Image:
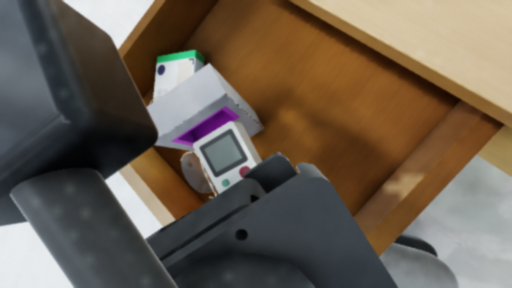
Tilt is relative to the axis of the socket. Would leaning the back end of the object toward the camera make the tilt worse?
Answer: No

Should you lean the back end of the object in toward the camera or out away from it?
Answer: toward

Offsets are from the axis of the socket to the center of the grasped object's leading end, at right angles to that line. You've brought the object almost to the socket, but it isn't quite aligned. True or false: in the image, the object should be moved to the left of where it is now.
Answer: True

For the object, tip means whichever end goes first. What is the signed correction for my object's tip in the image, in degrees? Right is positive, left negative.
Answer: 2°

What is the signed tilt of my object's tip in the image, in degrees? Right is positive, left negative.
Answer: -2°

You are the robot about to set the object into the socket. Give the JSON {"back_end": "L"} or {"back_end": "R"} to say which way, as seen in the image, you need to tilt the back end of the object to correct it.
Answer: {"back_end": "L"}
